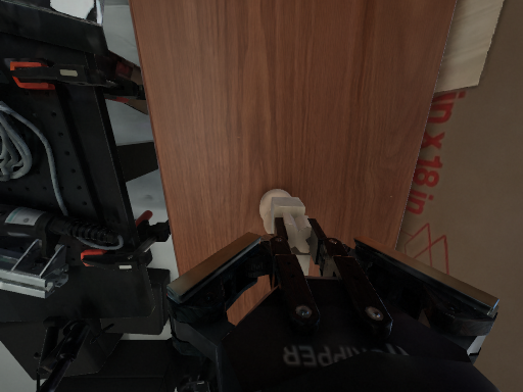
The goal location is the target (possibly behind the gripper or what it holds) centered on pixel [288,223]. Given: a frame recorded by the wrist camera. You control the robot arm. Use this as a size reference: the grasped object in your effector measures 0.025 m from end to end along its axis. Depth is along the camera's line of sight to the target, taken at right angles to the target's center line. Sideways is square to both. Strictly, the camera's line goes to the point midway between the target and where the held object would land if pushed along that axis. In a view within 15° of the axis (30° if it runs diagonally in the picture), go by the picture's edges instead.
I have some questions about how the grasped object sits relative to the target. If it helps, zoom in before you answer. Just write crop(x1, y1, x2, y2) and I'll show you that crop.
crop(220, 170, 330, 280)
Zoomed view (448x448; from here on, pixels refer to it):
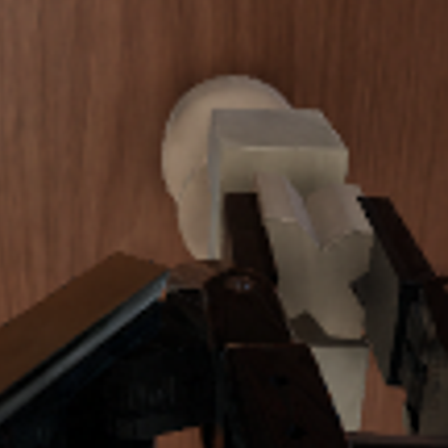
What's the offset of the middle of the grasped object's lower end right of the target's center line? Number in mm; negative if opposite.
3
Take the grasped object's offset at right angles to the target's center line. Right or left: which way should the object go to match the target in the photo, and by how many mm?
Left, 3 mm
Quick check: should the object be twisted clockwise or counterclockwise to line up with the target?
counterclockwise
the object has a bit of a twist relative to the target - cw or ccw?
cw
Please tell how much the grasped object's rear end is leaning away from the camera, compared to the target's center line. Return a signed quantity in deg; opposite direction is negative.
-3
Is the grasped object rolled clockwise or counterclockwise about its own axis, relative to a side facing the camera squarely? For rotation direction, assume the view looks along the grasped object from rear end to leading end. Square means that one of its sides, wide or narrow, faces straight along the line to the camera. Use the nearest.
clockwise
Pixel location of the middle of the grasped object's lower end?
[296, 226]
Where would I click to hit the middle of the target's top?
[280, 217]
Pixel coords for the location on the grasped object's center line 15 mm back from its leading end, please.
[306, 257]
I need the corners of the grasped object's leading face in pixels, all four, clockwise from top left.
[253, 169], [359, 184], [337, 280], [235, 266]
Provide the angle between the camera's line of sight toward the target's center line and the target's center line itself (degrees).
28
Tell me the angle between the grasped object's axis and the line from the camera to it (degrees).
26
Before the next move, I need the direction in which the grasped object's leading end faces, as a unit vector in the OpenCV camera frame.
[0.02, -0.28, 0.96]
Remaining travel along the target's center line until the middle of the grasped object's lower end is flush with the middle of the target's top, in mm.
5 mm
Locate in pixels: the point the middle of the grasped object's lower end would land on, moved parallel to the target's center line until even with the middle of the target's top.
[292, 216]
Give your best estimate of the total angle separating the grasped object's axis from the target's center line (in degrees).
3
